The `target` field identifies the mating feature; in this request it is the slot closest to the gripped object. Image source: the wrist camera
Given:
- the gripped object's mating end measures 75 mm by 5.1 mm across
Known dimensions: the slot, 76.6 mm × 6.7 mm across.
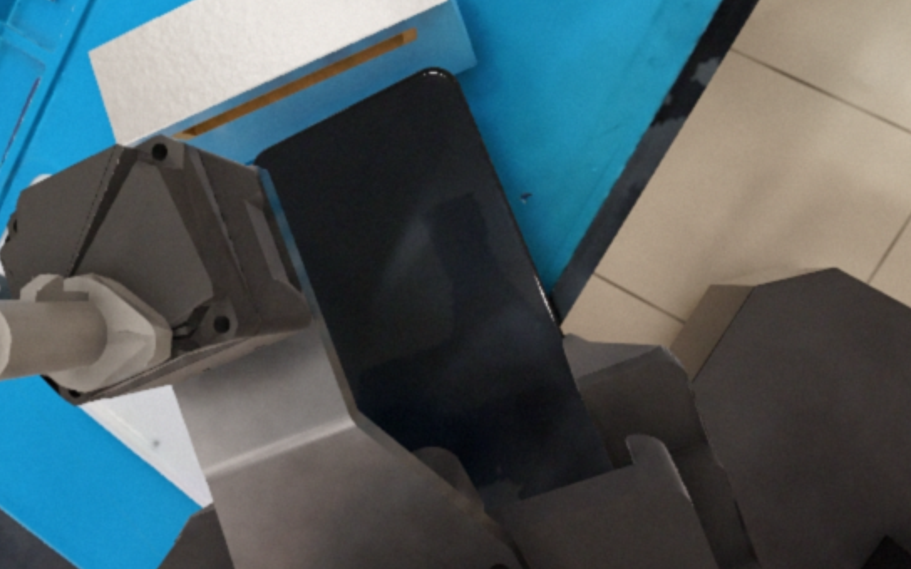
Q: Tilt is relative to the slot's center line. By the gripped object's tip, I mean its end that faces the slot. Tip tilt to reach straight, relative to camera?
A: 6° away from the camera.
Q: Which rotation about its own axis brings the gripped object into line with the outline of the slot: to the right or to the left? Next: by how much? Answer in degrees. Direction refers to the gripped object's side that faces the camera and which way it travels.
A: Right, 1 degree
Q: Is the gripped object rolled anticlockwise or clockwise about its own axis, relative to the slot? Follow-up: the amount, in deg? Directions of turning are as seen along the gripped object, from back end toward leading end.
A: Anticlockwise, 1 degree
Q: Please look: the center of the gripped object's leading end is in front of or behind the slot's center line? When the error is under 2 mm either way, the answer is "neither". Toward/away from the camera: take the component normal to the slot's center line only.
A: Behind
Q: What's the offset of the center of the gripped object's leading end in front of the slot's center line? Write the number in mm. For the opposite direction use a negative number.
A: -5.8
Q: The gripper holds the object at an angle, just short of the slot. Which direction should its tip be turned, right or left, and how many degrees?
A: Right, 5 degrees
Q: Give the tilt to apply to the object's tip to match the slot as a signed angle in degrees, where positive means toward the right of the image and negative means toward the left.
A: +5°
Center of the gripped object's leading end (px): [343, 110]
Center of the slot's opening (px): [292, 88]
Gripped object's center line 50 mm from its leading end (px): [405, 255]
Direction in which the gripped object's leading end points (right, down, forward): [-0.39, -0.92, -0.07]
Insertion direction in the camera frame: [-0.32, -0.95, 0.04]
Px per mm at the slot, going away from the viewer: 1.5
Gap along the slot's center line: 8.7 mm
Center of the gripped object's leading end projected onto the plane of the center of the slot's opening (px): [335, 84]
